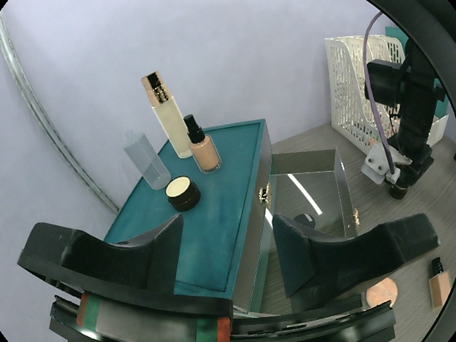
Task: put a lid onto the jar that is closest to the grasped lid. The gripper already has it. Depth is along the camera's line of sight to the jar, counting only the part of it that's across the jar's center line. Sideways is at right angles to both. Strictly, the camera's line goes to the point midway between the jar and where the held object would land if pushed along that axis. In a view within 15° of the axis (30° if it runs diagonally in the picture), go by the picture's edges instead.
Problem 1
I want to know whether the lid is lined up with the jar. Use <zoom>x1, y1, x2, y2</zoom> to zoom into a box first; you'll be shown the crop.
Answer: <zoom>350, 120, 450, 220</zoom>
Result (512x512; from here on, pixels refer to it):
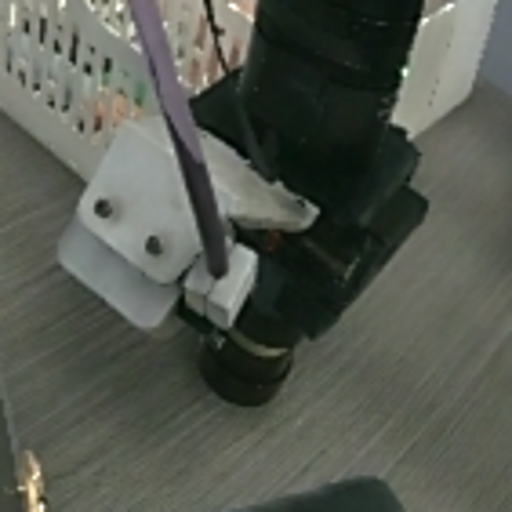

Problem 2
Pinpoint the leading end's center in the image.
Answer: (266, 308)

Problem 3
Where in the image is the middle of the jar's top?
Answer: (259, 323)

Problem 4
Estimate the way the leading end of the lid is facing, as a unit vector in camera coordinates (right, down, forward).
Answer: [0.30, 0.72, 0.62]

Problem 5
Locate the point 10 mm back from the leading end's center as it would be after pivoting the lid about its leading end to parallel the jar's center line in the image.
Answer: (273, 291)

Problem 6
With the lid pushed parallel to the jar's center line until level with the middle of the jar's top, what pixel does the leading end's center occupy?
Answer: (260, 323)

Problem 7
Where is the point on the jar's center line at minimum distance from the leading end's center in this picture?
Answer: (265, 308)
